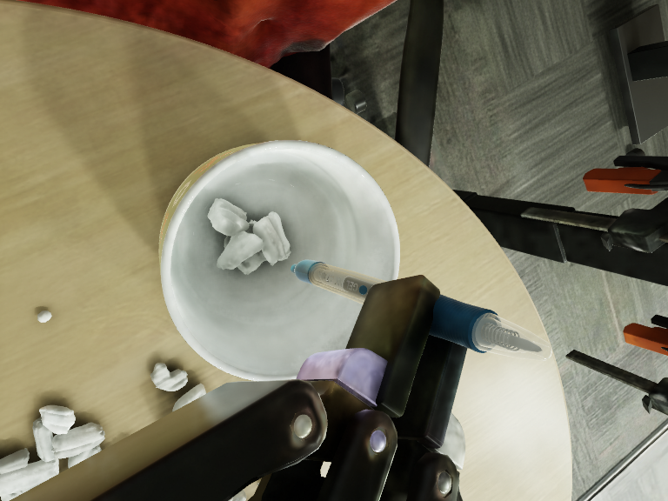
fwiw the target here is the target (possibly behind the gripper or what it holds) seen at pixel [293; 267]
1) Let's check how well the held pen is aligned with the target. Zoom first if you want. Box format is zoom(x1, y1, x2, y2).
zoom(70, 40, 450, 420)
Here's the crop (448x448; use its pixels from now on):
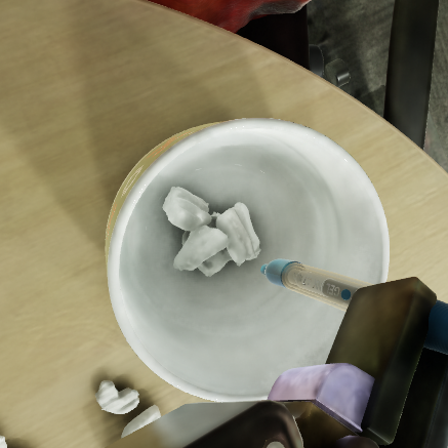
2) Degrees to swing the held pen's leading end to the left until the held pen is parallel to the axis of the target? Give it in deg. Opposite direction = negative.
-4
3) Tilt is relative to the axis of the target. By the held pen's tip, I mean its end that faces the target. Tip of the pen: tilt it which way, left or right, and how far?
4° to the right
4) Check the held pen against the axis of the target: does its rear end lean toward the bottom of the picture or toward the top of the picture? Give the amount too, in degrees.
up, 6 degrees
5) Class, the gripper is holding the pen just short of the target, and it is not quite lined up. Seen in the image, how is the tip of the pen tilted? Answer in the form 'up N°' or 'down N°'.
down 6°
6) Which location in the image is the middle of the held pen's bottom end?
(264,269)
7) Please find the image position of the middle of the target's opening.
(263,267)
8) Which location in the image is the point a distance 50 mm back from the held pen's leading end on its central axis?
(320,288)
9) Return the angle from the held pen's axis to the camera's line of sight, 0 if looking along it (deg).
22 degrees
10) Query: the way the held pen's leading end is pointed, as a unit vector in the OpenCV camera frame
[-0.43, -0.09, 0.90]
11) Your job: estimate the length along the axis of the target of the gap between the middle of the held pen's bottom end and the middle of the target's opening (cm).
0.44 cm
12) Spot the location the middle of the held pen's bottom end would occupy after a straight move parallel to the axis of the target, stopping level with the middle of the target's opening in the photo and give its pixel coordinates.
(261,266)
